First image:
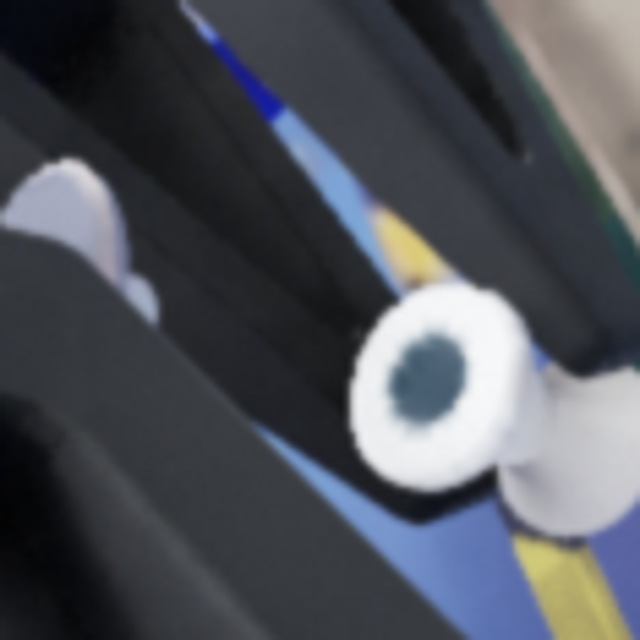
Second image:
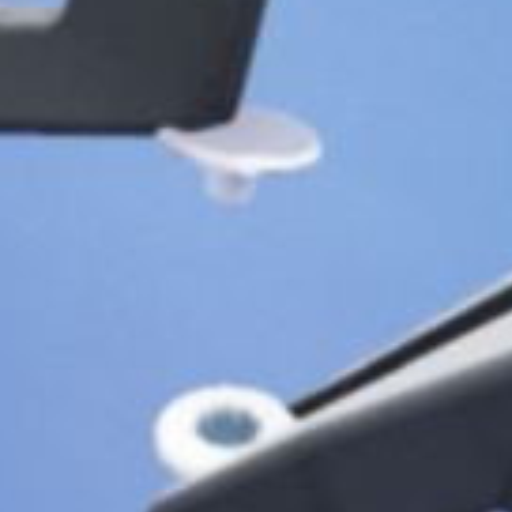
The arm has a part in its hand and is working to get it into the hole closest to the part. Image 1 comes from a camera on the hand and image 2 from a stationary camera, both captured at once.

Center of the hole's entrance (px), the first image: (428, 379)
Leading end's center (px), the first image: (139, 319)
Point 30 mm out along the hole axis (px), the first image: (52, 229)
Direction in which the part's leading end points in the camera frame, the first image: [0.86, 0.22, 0.46]
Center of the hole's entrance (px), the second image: (227, 428)
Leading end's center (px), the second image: (227, 197)
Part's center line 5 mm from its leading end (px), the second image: (236, 142)
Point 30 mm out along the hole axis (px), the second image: (226, 141)
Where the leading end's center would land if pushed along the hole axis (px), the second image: (228, 412)
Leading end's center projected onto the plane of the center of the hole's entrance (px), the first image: (416, 419)

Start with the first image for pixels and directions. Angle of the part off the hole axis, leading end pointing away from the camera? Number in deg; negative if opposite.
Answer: -8

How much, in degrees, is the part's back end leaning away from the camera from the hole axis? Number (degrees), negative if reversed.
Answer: 8

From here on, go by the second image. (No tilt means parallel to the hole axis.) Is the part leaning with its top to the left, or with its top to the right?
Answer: Top to the right

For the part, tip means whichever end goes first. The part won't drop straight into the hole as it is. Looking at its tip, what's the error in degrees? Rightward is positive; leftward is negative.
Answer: -9°
